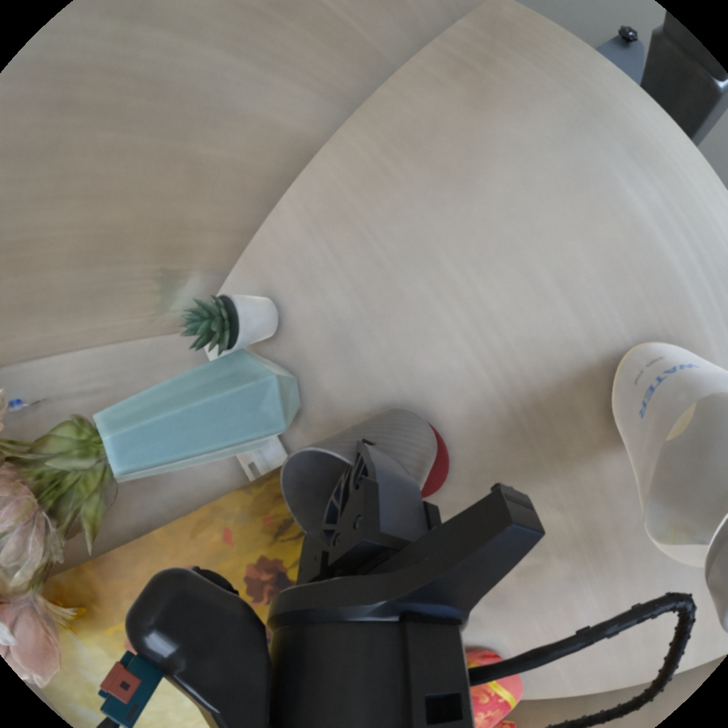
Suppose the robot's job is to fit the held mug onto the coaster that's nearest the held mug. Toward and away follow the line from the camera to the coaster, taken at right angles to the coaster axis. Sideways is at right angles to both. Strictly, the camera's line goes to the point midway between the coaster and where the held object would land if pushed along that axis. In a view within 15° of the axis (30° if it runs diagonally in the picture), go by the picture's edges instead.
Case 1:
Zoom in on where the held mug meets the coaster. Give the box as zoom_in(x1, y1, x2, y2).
zoom_in(280, 310, 520, 550)
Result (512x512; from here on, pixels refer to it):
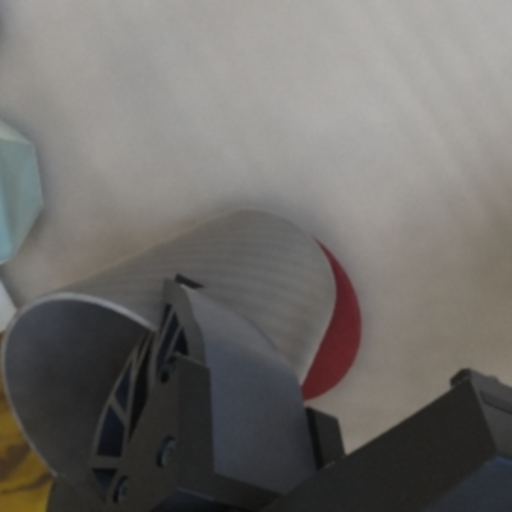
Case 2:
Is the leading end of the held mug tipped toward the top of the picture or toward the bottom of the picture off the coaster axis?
Up
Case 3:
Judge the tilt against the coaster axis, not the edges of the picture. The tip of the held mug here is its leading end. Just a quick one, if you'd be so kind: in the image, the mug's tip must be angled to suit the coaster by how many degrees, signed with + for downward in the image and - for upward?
+3°
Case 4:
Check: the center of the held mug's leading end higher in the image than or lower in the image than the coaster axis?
Higher
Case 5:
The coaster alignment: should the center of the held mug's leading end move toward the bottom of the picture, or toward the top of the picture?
Down
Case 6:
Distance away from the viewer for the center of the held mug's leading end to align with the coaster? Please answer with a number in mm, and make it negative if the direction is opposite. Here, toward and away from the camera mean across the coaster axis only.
16.4
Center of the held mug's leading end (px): [262, 279]
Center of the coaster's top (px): [259, 314]
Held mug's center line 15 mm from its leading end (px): [246, 296]
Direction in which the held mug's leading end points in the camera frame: [0.51, -0.23, 0.83]
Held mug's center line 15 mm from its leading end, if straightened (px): [244, 294]
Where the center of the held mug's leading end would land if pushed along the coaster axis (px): [266, 276]
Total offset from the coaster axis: 19.3 mm
